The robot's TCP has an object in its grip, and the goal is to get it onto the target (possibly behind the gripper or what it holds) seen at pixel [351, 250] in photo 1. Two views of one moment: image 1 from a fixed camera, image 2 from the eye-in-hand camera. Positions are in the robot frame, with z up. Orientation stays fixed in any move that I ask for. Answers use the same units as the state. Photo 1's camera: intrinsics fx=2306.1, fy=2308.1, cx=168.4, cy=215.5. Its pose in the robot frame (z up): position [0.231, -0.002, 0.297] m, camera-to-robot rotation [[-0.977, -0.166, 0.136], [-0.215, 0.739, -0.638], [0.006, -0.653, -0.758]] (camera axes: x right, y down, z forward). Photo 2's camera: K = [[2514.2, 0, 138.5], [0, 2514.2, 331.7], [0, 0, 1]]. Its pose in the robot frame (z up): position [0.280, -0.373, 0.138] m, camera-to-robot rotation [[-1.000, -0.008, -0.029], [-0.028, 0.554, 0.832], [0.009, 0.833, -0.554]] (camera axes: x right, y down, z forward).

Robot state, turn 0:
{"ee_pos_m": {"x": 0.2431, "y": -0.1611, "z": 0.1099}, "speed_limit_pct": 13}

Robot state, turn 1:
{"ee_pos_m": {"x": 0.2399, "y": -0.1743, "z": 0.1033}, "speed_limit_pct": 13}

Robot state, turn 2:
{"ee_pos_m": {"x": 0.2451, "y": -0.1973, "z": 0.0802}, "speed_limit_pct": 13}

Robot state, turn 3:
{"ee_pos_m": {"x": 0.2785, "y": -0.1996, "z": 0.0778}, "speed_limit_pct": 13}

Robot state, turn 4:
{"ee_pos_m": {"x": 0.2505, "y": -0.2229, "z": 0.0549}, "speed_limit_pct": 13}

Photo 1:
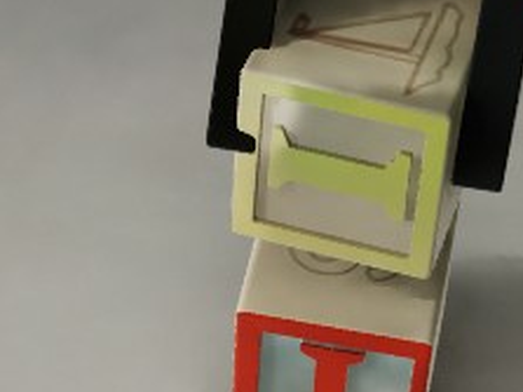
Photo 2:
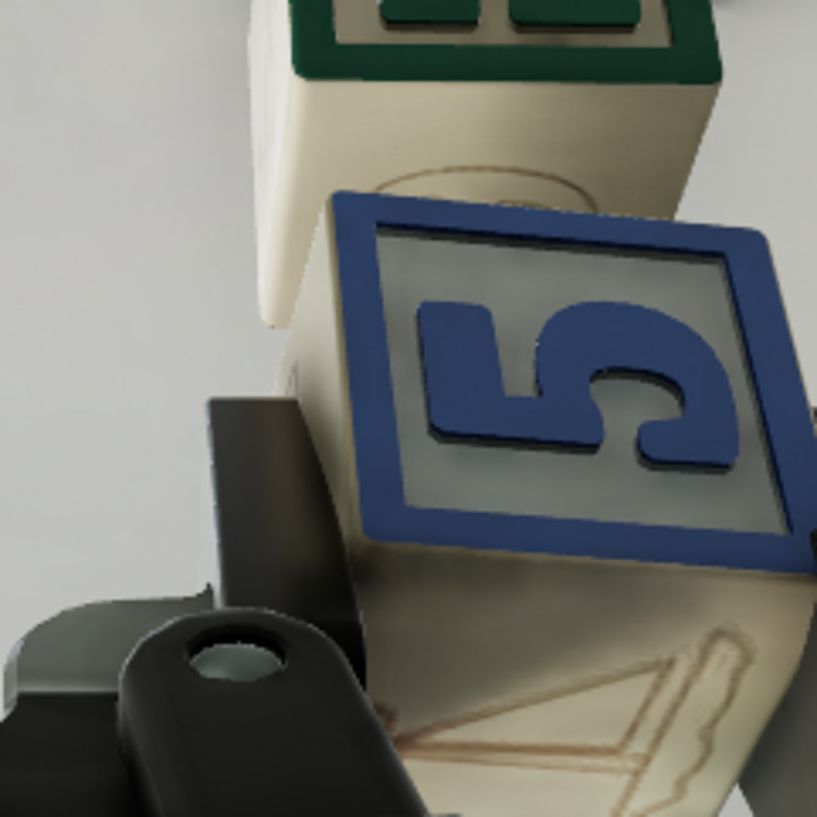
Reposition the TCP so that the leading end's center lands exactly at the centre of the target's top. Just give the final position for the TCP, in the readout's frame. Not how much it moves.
{"x": 0.2503, "y": -0.2226, "z": 0.0421}
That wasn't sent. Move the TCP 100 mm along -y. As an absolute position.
{"x": 0.2505, "y": -0.3229, "z": 0.0549}
